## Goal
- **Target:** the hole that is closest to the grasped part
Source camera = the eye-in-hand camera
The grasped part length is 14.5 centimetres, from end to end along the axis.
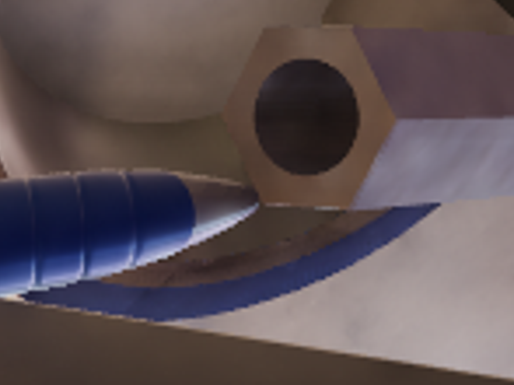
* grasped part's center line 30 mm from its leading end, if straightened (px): [67, 213]
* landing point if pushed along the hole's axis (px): [263, 197]

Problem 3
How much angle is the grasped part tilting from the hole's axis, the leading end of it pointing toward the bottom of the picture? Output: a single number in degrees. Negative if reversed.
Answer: -3

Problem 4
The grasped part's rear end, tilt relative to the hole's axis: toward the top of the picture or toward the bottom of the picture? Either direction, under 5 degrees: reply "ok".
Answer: ok

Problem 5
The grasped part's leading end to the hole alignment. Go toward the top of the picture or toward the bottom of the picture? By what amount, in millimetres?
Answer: up, 8.5 mm

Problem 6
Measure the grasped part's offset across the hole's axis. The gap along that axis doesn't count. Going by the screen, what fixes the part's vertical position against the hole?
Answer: Bring it higher
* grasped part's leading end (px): [249, 198]
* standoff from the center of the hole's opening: 2.7 mm

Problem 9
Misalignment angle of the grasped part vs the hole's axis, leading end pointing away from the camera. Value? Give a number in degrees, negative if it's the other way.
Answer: -4

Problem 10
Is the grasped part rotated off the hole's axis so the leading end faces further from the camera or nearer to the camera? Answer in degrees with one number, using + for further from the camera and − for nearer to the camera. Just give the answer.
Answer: -4
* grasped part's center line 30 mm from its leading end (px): [52, 229]

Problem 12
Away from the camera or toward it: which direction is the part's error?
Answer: Away from the camera.
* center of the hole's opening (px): [305, 117]
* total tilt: 5 degrees
